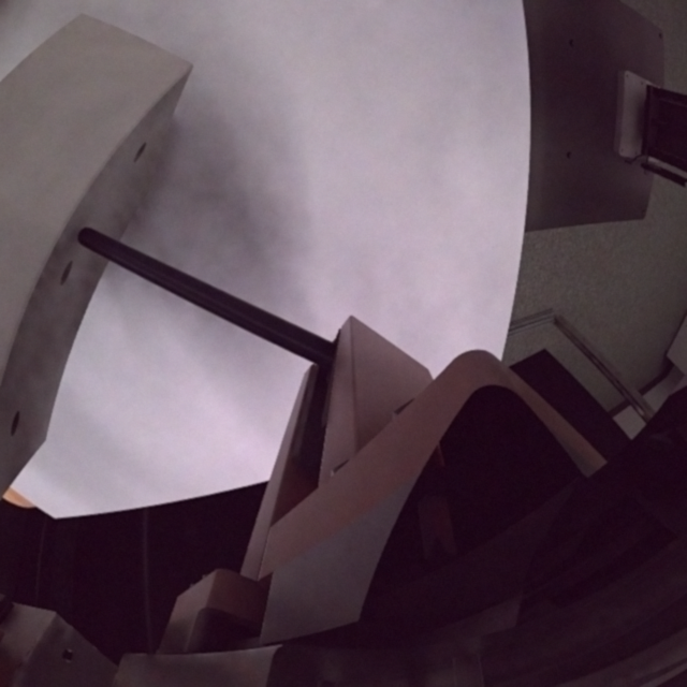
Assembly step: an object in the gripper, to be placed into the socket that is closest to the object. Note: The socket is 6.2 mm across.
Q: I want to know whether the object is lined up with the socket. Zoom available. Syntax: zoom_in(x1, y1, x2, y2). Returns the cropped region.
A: zoom_in(10, 120, 180, 290)
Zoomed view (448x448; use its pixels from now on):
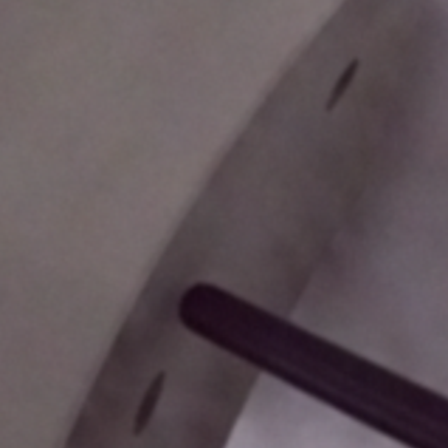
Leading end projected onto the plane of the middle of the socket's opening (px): (179, 296)
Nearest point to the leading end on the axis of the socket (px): (152, 404)
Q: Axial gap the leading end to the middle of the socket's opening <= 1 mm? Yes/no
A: Yes
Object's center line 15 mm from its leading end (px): (330, 372)
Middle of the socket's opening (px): (149, 403)
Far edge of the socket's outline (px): (156, 405)
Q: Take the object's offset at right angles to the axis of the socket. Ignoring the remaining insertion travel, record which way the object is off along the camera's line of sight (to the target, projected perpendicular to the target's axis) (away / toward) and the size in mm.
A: Toward, 6.2 mm
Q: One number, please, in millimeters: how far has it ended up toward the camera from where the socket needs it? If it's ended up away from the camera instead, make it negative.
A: +6.2 mm
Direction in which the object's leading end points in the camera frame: [-0.79, -0.40, -0.47]
